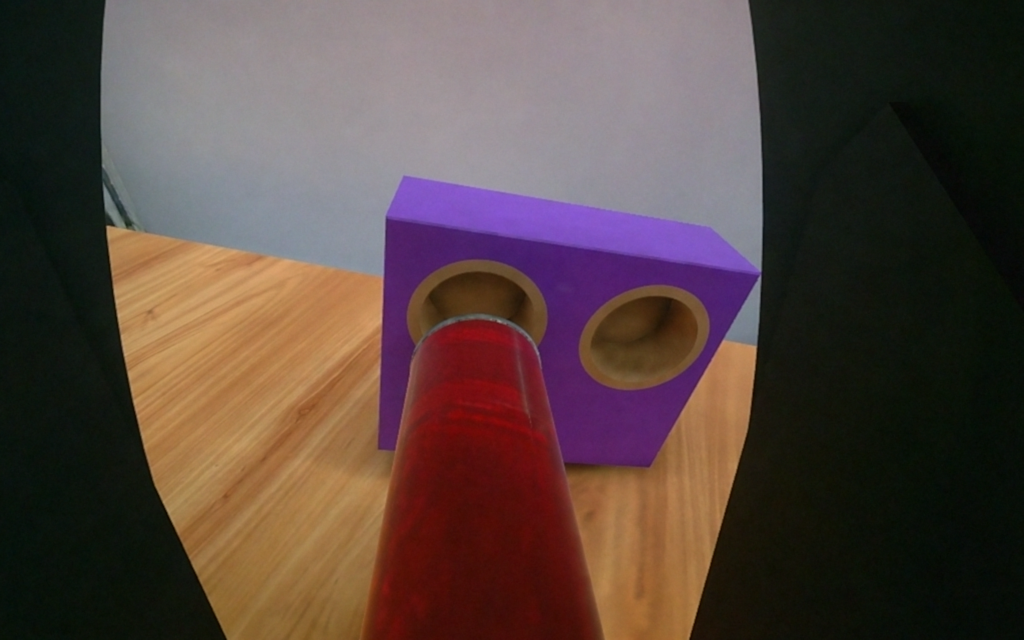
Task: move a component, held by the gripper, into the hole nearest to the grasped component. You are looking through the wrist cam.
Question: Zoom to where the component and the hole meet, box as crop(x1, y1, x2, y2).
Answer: crop(240, 130, 750, 640)
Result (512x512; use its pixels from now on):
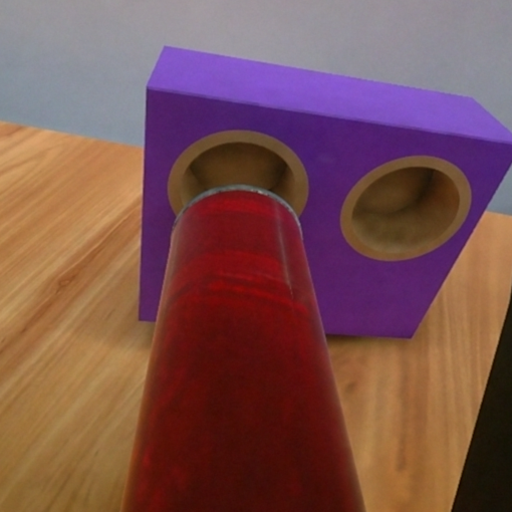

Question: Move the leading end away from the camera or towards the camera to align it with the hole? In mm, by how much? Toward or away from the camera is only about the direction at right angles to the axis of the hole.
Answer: Towards, 0.9 mm

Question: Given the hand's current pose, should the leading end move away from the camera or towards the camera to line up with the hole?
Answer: Towards

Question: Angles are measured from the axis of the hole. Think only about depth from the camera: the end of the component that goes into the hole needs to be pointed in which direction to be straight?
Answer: Toward the camera

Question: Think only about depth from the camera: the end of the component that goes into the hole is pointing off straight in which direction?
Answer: Away from the camera

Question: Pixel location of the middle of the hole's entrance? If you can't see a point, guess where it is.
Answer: (239,193)

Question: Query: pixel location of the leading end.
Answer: (237,240)

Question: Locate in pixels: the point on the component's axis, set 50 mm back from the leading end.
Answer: (240,380)

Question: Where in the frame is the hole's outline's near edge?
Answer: (238,141)

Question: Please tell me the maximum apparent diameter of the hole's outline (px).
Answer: 116 px

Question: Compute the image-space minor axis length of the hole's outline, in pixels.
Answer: 95 px

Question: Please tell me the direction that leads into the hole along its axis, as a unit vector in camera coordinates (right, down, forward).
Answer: [-0.07, -0.57, 0.82]

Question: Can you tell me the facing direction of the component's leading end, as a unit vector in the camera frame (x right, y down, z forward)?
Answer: [-0.08, -0.50, 0.86]

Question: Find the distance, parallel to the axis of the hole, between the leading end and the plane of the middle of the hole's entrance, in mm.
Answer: 24.5 mm

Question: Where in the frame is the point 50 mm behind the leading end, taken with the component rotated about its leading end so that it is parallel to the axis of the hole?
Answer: (238,391)

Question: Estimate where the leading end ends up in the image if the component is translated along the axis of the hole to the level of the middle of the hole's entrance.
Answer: (237,195)
